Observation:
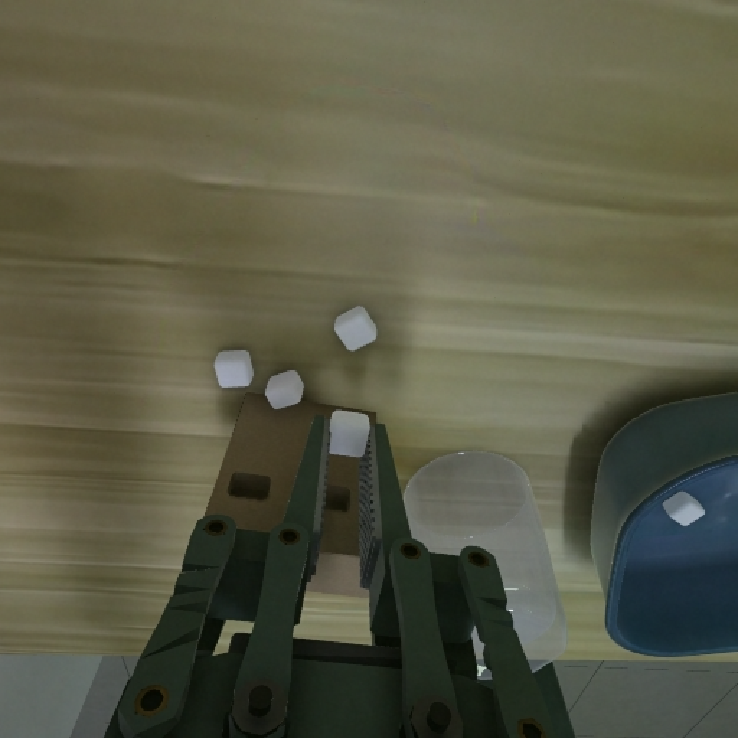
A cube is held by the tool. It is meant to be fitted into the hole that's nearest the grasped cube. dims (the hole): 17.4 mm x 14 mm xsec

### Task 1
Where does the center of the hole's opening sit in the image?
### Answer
(331, 497)

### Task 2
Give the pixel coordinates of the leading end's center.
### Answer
(345, 449)

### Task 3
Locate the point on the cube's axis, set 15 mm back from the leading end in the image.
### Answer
(350, 419)

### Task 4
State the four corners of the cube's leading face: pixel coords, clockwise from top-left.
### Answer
(327, 439), (362, 444), (363, 460), (326, 455)

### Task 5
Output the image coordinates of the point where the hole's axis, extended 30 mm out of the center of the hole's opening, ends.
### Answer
(343, 447)

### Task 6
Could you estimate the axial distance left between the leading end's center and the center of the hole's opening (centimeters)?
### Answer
2.3 cm

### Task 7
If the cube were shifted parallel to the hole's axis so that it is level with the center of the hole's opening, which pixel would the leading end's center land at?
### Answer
(336, 486)

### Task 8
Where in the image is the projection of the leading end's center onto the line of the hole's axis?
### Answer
(340, 460)

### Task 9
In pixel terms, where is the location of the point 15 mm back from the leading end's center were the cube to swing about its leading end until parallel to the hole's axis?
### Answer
(351, 423)

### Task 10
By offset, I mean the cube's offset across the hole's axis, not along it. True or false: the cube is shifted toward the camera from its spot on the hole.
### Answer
False

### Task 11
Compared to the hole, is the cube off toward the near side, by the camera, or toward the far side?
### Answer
Toward the far side, 7 mm.

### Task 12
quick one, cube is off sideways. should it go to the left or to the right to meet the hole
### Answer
to the left

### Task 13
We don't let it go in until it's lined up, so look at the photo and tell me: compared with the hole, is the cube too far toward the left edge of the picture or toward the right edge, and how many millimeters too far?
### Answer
Toward the right edge, 1 mm

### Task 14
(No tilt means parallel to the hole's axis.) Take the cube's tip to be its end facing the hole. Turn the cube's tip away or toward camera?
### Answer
away

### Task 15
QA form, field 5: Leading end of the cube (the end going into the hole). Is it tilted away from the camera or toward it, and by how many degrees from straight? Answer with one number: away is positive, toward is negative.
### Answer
-9°

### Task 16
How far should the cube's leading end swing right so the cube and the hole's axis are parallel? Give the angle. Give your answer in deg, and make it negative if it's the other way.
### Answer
-3

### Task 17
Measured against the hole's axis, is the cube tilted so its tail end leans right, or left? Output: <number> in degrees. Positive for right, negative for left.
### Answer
-3
